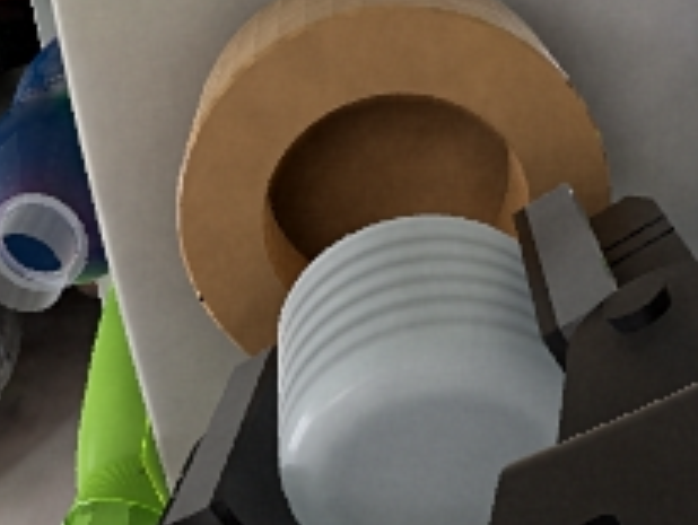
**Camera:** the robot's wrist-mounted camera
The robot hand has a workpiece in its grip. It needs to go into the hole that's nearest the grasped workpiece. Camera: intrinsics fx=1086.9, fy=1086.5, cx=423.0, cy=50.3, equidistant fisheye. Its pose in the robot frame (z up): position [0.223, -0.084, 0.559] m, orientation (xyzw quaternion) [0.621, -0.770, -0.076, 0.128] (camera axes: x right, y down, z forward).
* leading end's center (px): (421, 338)
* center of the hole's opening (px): (397, 221)
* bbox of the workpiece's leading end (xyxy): [277, 214, 560, 444]
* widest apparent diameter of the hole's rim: 269 px
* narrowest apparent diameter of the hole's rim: 242 px
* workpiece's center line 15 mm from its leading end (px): (437, 430)
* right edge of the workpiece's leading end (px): (561, 310)
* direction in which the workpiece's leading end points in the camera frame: [-0.10, -0.36, 0.93]
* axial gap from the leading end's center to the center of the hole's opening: 14.6 mm
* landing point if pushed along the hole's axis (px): (408, 274)
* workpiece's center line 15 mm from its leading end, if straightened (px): (437, 419)
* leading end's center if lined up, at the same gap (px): (408, 281)
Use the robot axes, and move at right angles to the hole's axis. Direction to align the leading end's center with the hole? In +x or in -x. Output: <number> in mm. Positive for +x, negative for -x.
7.0
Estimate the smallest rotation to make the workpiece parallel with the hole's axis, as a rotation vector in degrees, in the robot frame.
[1, 5, 0]
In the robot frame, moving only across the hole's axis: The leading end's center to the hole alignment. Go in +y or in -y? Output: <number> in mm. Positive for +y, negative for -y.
-0.2
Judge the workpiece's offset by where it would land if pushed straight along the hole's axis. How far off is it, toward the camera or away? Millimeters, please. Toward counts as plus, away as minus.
-7.0 mm
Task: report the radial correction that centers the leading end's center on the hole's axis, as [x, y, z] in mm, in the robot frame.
[7.0, -0.2, 0.0]
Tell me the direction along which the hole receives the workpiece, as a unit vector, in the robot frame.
[0.00, 0.00, -1.00]
